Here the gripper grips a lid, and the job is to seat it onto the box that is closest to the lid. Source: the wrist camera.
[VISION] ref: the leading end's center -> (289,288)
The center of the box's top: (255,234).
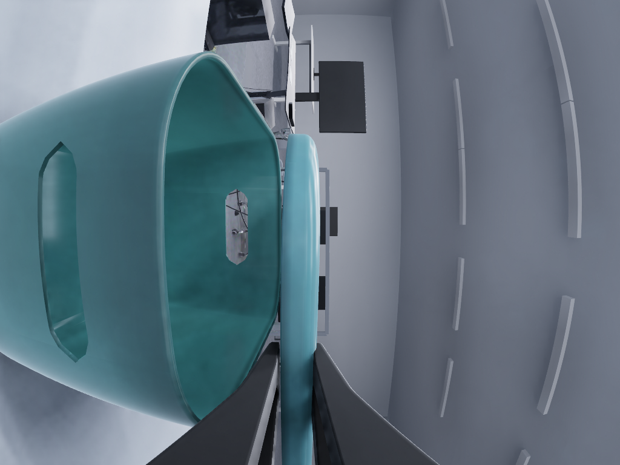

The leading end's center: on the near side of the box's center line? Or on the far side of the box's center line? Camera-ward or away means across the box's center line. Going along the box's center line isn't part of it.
far side
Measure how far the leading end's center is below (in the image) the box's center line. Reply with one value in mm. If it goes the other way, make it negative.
36.1
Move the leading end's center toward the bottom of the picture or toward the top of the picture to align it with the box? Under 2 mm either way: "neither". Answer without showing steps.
up
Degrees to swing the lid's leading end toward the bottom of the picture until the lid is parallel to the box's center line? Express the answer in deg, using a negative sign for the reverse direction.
1
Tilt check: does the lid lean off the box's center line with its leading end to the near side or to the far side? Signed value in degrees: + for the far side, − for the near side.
-5
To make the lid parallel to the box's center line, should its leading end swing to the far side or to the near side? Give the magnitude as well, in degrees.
far side, 5°
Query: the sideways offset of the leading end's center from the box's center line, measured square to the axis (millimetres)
40.1 mm
